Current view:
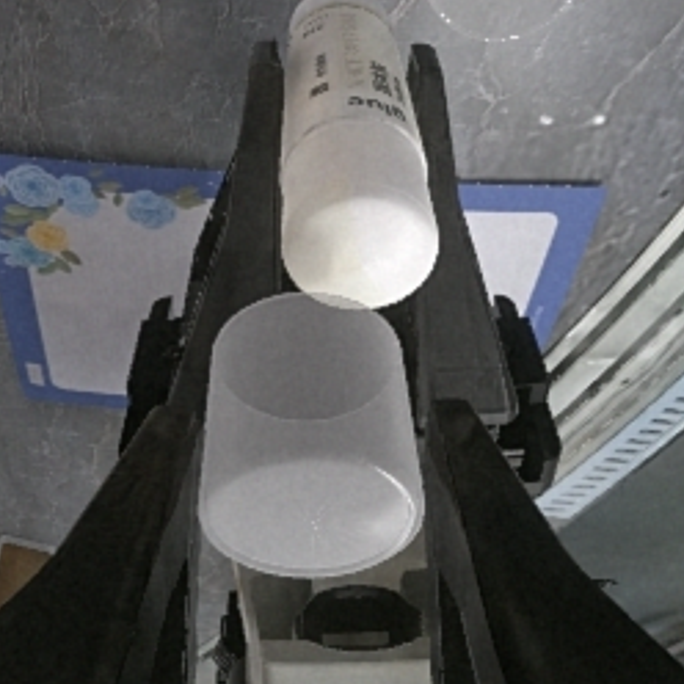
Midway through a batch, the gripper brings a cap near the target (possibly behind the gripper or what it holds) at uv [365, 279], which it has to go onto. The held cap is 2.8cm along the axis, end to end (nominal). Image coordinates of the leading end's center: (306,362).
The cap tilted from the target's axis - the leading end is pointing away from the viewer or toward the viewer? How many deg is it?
10° away
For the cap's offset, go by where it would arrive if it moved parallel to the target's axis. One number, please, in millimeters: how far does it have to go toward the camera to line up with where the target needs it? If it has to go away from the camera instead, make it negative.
+1.3 mm
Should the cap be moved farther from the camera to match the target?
No
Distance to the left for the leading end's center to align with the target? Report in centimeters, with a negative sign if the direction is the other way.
-0.86
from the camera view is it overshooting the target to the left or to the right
to the left
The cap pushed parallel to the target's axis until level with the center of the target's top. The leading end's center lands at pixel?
(306,287)
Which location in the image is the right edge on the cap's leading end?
(401,356)
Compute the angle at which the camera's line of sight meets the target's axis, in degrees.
49
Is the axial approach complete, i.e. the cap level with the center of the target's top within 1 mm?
no
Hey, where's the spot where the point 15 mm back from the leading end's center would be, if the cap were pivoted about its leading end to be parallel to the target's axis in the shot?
(308,455)
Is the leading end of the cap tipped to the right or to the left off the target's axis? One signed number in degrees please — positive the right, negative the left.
-1
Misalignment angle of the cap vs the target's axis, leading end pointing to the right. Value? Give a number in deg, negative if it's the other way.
-1
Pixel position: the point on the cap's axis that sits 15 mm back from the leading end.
(309,443)
